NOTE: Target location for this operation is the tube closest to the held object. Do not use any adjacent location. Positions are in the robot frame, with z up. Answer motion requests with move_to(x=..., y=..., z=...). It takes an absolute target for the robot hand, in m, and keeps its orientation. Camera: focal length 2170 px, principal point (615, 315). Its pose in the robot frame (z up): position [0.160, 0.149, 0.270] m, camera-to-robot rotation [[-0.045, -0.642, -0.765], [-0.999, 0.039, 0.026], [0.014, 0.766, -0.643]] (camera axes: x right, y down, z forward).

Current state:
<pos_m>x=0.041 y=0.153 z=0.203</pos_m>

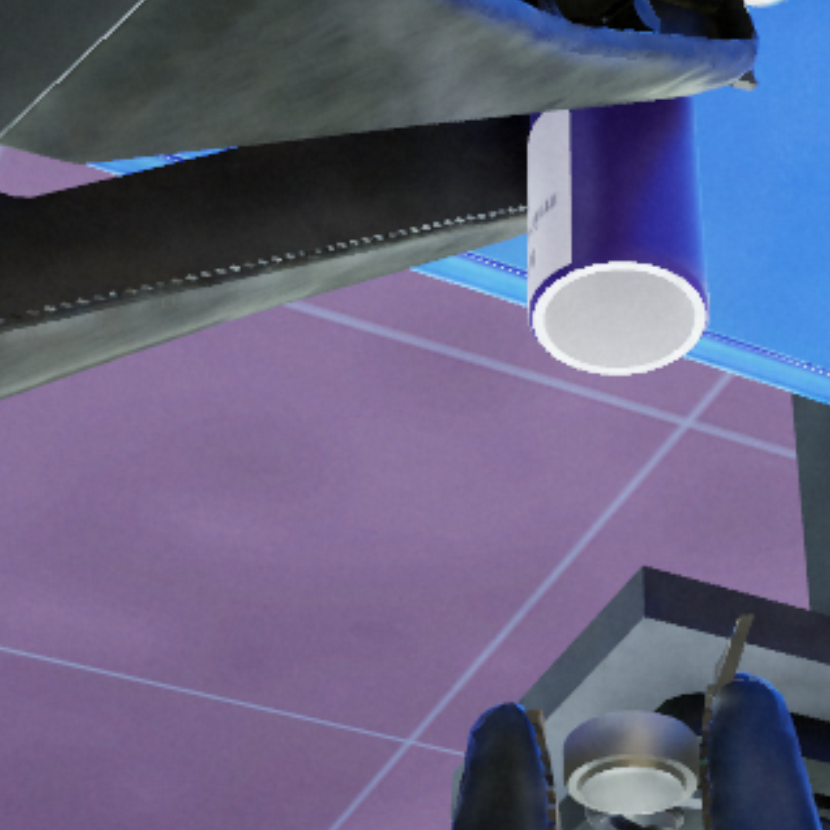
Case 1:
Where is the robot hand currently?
x=0.041 y=0.153 z=0.203
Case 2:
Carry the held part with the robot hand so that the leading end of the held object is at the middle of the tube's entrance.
move_to(x=0.048, y=0.153, z=0.173)
